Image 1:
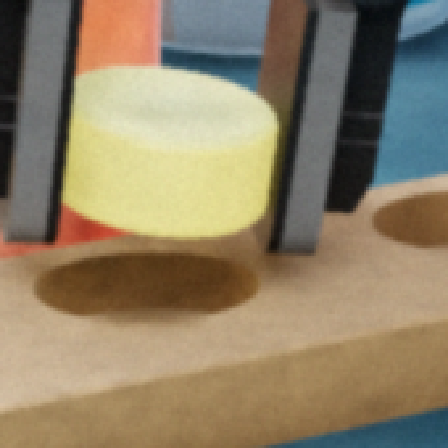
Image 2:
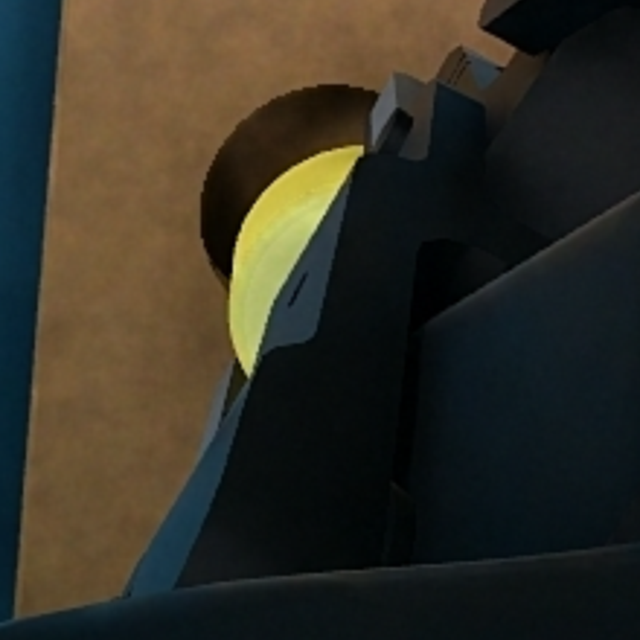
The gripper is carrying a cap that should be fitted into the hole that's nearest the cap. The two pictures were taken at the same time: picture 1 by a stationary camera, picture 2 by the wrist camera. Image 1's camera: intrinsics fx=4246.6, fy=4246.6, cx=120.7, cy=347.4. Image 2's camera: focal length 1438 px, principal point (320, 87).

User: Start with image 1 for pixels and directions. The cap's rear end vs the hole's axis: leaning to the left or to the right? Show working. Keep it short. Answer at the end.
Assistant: Leading end at (156, 198)
10 mm back along its center line: (166, 128)
If it were straight, that would be at (155, 125)
The difference has a component of 11.1 px to the right
At about 7.53 px/mm, that's 11.1 / 7.53 = 1.5 mm
Its rear end leans asin(1.5 / 10) = 9° that way, so its leading end points to the left
Final answer: right
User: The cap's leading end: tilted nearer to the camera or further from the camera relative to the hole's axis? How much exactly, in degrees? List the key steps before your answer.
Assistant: If it were straight, the cap would be seen about 73° from end-on
It's seen about 68° from end-on
Its rear end leans 73 - 68 = 5° nearer to the camera, so its leading end points further from the camera
Final answer: 5° further
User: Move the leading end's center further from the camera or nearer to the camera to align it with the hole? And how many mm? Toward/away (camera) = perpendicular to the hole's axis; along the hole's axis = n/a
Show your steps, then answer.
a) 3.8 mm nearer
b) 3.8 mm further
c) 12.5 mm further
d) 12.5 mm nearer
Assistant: Image 1: leading end at (156, 198), hole at (146, 285)
Image 2: leading end at (365, 268), hole at (328, 211)
Let g be the gap along the axis, d the offset away from image 1's camera, and s the offset to the right in image 1
s ≈ 1.6 mm
In image 1 it looks 11.7 mm out along the axis: 0.95 g + 0.31 d = 11.7
In image 2 it looks 7.5 mm out along the axis: 0.33 g + 0.88 d + 0.33 s = 7.5
Solving: g = 11.1 mm, d = 3.8 mm
Final answer: a
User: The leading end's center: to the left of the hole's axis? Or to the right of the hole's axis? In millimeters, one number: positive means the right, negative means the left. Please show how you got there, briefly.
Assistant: Leading end at (156, 198), hole at (146, 285)
Gap along the axis ≈ 11.1 mm
Pushed straight in, it lands at (158, 277)
Its miss has a component of 12.0 px to the right
Scale that way ≈ 7.45 px/mm
Offset = 12.0 / 7.45 = 1.6 mm
Final answer: 1.6
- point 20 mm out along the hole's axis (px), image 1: (143, 141)
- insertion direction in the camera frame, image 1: [0.02, 0.95, 0.32]
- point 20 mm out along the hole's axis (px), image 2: (364, 263)
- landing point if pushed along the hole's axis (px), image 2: (345, 239)
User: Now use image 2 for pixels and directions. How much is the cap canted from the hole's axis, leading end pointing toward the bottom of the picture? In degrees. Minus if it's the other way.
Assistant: -4
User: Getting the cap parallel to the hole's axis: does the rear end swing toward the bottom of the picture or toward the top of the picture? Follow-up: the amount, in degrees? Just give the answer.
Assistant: 4° up
